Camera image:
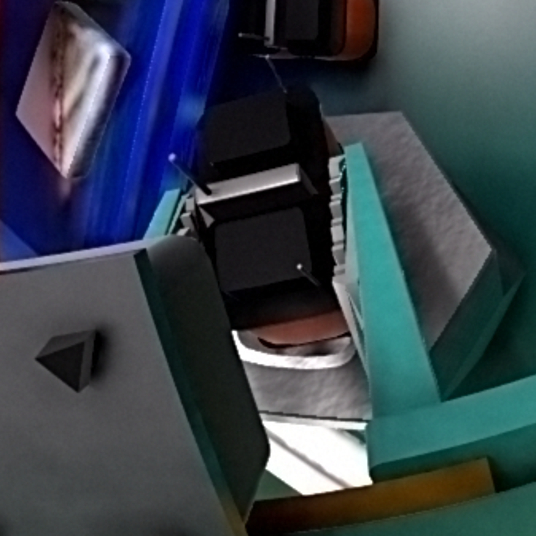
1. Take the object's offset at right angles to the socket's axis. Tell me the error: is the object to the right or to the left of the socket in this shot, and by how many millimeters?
To the right, 4 millimeters

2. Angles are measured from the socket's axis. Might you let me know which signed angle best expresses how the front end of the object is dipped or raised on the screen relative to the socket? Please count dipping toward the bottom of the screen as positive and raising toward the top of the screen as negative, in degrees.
-3°

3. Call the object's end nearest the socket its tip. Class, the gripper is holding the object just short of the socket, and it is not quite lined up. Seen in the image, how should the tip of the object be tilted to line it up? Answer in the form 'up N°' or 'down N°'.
down 3°

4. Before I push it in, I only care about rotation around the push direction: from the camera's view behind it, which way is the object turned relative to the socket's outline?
Counterclockwise

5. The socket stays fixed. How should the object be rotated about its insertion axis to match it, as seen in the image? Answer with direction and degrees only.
clockwise 15 degrees

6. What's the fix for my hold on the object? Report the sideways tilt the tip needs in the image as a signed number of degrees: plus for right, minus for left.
3°
